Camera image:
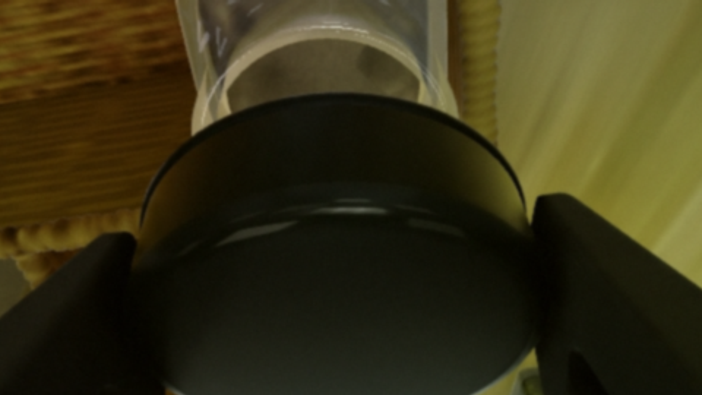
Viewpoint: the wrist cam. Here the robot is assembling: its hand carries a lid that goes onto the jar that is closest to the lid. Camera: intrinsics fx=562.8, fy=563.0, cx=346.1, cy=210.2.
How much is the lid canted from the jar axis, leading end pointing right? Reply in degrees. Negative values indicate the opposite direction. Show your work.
Leading end at (335,246)
10 mm back along its center line: (339,319)
If it were straight, that would be at (340,311)
The difference has a component of 1.5 px left
At about 9.61 px/mm, that's 1.5 / 9.61 = 0.2 mm
Its rear end leans asin(0.2 / 10) = 1° that way, so its leading end points right
Answer: +1
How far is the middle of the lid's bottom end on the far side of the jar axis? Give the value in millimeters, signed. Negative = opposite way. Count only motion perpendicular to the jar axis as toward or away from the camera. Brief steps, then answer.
Leading end at (335,246), jar at (327,150)
Gap along the axis ≈ 18.3 mm
Pushed straight on, it lands at (329,159)
Its miss has a component of 9.0 px away from the camera
Scale that way ≈ 5.94 px/mm
Offset = 9.0 / 5.94 = 1.5 mm
Answer: +1.5
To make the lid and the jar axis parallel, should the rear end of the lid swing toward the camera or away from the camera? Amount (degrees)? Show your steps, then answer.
Leading end at (335,246)
10 mm back along its center line: (339,319)
If it were straight, that would be at (340,311)
The difference has a component of 8.6 px away from the camera
At about 6.34 px/mm, that's 8.6 / 6.34 = 1.4 mm
Its rear end leans asin(1.4 / 10) = 8° that way, so its leading end points toward the camera
Answer: toward, 8 deg
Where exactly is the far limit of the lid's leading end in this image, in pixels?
(342,341)
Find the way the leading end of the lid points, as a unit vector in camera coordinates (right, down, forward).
[-0.05, -0.73, 0.68]
